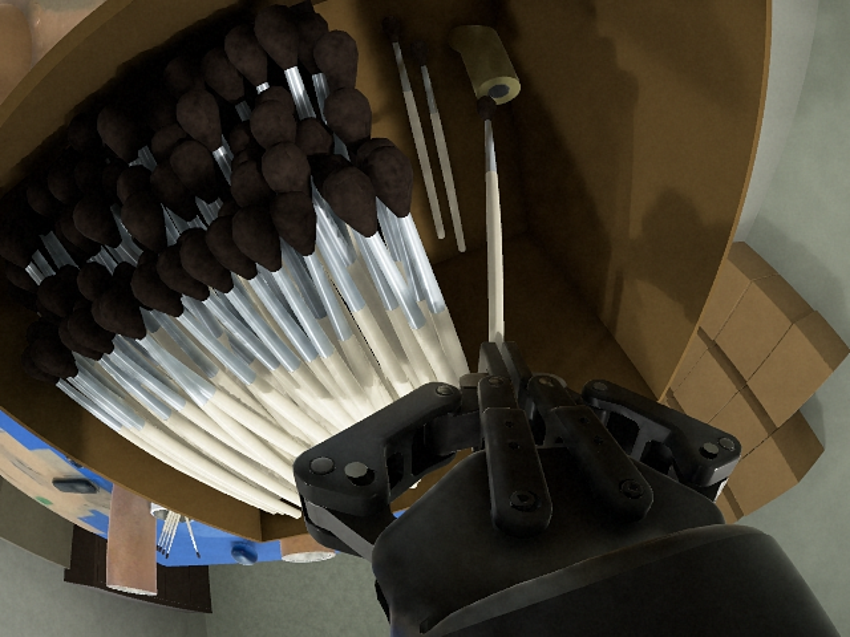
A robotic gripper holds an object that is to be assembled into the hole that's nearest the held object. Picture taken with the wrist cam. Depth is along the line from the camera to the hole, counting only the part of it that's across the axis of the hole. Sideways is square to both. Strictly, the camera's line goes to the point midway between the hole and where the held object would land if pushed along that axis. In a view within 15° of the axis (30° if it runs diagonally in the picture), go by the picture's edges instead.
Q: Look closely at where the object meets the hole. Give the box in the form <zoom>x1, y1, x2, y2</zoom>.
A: <zoom>420, 30, 560, 170</zoom>
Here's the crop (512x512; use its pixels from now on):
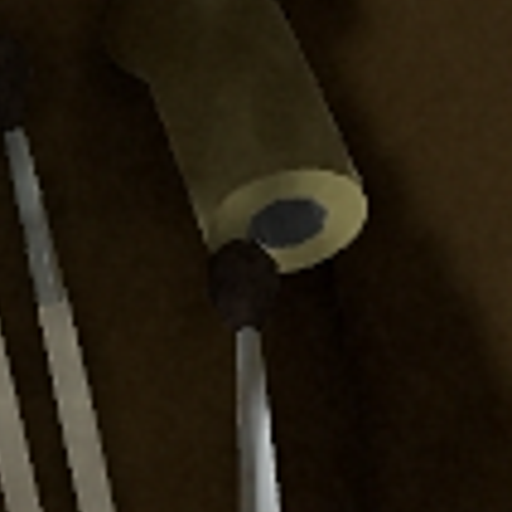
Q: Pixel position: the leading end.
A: (240, 250)
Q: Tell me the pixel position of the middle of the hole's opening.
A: (287, 223)
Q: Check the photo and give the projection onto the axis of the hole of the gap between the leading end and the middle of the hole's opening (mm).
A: 3.7 mm
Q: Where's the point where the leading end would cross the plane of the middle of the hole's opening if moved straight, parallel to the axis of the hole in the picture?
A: (235, 235)
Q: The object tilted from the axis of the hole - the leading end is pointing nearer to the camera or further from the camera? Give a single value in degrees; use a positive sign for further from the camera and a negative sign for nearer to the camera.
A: +10
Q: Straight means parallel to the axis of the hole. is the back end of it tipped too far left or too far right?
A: left
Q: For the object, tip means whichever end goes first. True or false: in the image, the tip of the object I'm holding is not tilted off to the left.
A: True
